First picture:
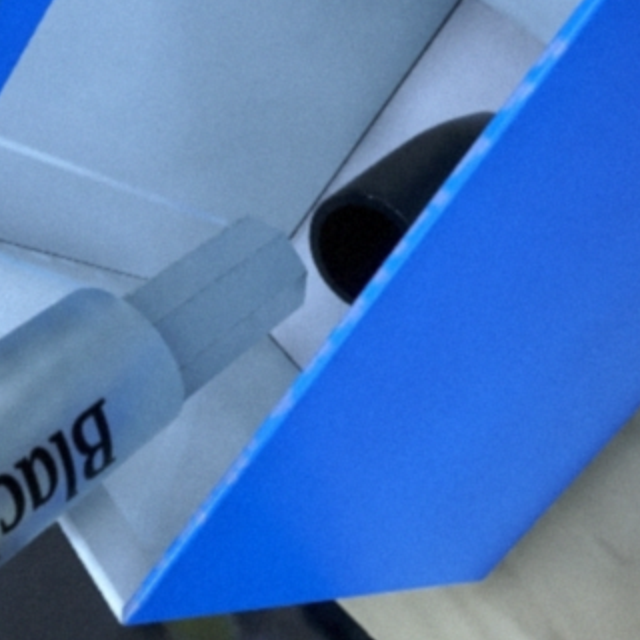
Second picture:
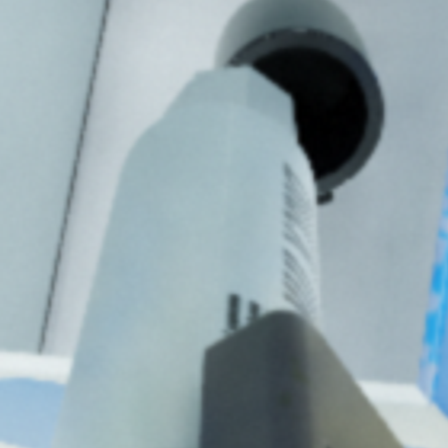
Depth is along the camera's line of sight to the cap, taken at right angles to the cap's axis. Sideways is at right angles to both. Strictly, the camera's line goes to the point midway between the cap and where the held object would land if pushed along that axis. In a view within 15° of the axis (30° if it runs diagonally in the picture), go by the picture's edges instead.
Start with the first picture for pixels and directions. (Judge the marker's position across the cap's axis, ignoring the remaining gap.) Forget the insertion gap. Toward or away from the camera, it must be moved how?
Toward the camera
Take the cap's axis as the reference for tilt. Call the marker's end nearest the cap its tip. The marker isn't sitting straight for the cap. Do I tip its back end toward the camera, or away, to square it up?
Toward
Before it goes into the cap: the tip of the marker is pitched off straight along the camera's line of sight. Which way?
Toward the lens
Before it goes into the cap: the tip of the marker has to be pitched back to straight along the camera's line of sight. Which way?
Away from the lens
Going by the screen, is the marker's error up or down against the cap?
The error is up on the screen.
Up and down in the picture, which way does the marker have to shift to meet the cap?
Down
